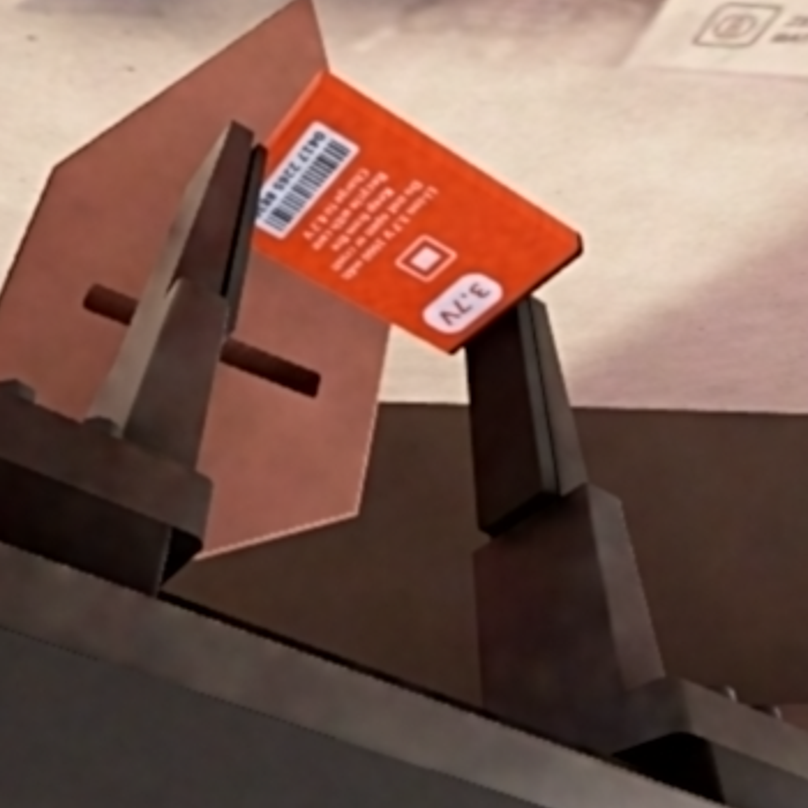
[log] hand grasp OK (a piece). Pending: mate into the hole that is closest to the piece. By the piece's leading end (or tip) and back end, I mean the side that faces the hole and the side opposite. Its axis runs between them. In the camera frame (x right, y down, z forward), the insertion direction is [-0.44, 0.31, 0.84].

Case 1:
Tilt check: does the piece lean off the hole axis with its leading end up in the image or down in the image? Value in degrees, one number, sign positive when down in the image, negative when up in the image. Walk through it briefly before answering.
Leading end at (339, 286)
30 mm back along its center line: (445, 180)
If it were straight, that would be at (433, 216)
The difference has a component of 44.6 px up in the image
At about 5.76 px/mm, that's 44.6 / 5.76 = 7.7 mm
Its back end leans asin(7.7 / 30) = 15° that way, so its leading end points down in the image
Answer: +15
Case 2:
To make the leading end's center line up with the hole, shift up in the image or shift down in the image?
down
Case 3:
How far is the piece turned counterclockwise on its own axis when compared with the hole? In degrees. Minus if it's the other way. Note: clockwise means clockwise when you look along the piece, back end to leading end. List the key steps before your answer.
Across its leading end, its midline runs from (213, 216) to (452, 348)
Matched to the hole, that would run from (211, 223) to (452, 341)
So it's rolled about 4° clockwise
Answer: -4
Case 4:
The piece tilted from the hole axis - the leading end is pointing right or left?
left
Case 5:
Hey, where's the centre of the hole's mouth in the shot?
(208, 342)
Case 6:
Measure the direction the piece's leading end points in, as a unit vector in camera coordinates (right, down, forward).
[-0.53, 0.52, 0.67]
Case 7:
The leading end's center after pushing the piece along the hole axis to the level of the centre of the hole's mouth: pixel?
(263, 341)
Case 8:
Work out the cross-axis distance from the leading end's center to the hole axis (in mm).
12.7 mm
